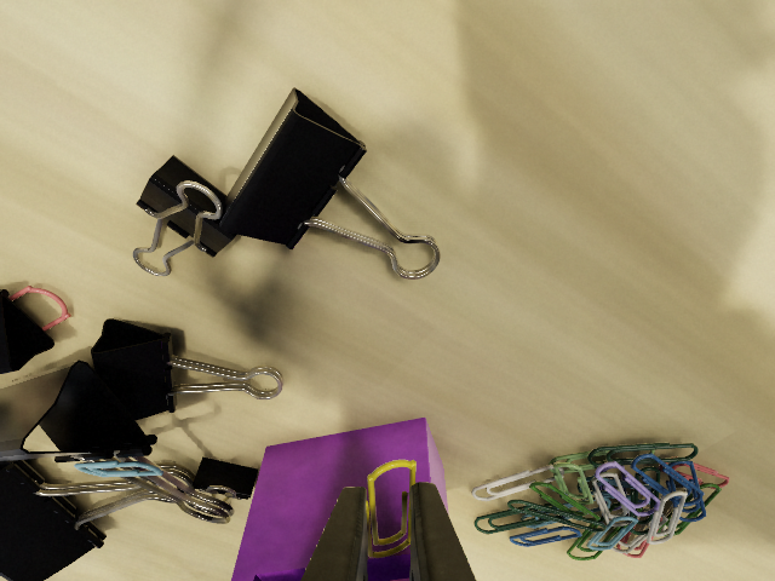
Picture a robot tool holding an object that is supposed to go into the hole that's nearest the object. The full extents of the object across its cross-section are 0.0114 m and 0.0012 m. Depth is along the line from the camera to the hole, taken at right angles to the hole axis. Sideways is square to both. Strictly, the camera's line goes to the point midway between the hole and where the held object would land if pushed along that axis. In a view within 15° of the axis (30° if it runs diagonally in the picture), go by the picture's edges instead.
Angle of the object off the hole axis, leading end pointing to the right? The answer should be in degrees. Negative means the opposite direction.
-10
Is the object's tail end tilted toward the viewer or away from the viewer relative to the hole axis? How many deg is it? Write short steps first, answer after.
Leading end at (390, 553)
30 mm back along its center line: (388, 493)
If it were straight, that would be at (350, 485)
The difference has a component of 25.9 px toward the viewer
At about 4.16 px/mm, that's 25.9 / 4.16 = 6.2 mm
Its tail end leans asin(6.2 / 30) = 12° that way, so its leading end points away from the viewer
=> 12° toward
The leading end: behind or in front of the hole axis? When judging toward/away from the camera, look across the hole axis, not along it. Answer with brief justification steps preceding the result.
Leading end at (390, 553), hole at (383, 568)
Gap along the axis ≈ 0.9 mm
Pushed straight in, it lands at (391, 555)
Its miss has a component of 5.4 px away from the viewer
Scale that way ≈ 4.01 px/mm
Offset = 5.4 / 4.01 = 1.3 mm
=> behind
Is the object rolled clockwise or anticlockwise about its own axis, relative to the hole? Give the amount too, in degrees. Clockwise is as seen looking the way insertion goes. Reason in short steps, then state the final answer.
Across its leading end, its midline runs from (375, 558) to (405, 548)
Matched to the hole, that would run from (374, 553) to (405, 553)
So it's rolled about 17° anticlockwise
=> 17° anticlockwise
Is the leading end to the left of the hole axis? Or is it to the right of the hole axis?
right
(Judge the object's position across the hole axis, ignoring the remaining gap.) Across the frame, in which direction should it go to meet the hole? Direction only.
left
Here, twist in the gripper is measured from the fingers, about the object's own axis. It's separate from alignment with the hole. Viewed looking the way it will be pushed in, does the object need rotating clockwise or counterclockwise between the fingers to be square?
clockwise
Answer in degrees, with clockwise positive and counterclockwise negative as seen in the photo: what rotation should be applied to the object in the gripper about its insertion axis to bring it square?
+18°
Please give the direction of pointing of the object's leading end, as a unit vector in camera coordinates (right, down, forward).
[0.01, 0.77, 0.64]
